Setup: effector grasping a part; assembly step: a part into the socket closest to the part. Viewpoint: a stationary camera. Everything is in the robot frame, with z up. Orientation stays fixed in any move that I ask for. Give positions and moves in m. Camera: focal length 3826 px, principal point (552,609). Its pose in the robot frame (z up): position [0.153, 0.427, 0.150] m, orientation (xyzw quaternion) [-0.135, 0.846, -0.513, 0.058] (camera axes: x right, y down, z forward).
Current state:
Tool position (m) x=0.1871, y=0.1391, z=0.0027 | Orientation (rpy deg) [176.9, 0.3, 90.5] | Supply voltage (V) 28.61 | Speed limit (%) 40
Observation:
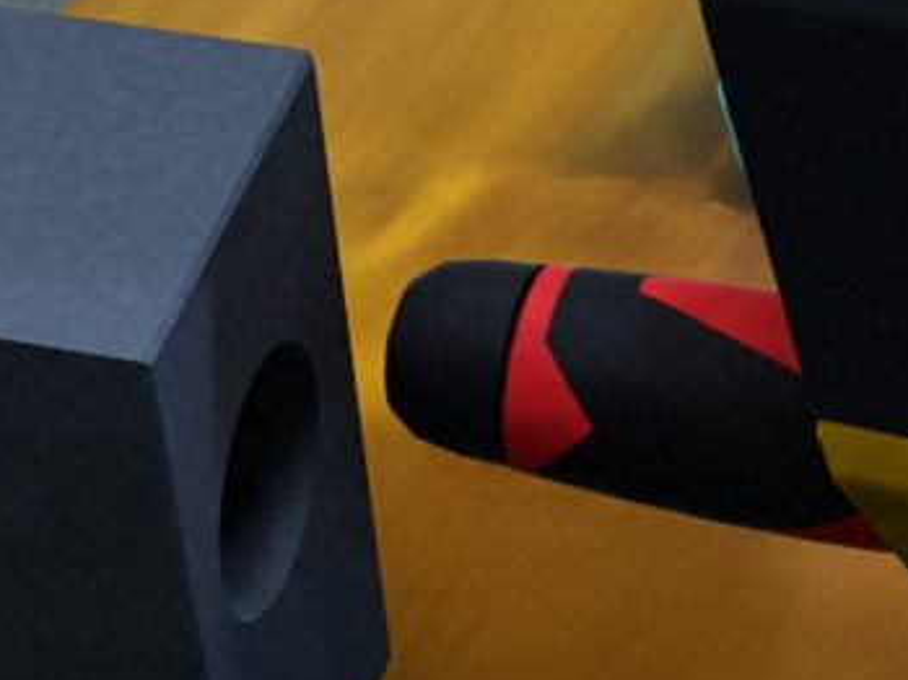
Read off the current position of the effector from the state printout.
x=0.1871, y=0.1391, z=0.0027
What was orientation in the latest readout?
[176.9, 0.3, 90.5]
